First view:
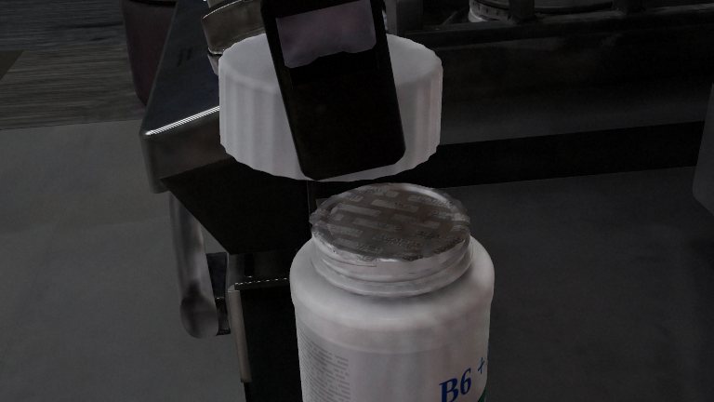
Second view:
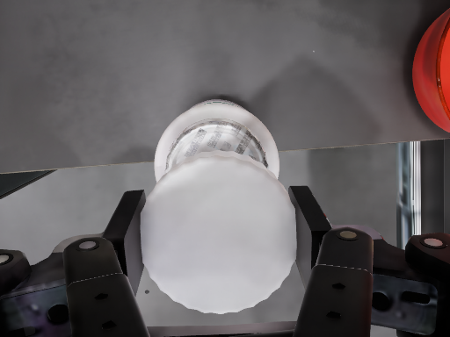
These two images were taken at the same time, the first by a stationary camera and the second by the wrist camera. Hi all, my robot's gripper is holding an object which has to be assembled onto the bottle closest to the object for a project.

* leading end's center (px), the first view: (330, 135)
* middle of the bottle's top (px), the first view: (389, 217)
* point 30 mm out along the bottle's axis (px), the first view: (388, 105)
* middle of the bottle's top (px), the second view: (216, 173)
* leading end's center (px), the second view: (219, 223)
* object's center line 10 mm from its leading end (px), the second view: (218, 230)
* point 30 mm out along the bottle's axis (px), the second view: (216, 188)
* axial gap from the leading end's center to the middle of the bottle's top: 23.4 mm
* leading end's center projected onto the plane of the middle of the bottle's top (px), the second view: (219, 207)
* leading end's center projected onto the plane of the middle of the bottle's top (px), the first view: (334, 221)
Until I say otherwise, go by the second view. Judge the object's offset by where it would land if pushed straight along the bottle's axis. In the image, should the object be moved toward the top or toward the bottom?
Top
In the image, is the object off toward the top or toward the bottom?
Bottom
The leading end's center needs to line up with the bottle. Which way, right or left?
left
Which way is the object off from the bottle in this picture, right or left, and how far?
Right, 0.9 mm
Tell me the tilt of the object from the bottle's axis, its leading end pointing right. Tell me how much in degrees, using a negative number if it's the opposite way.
1
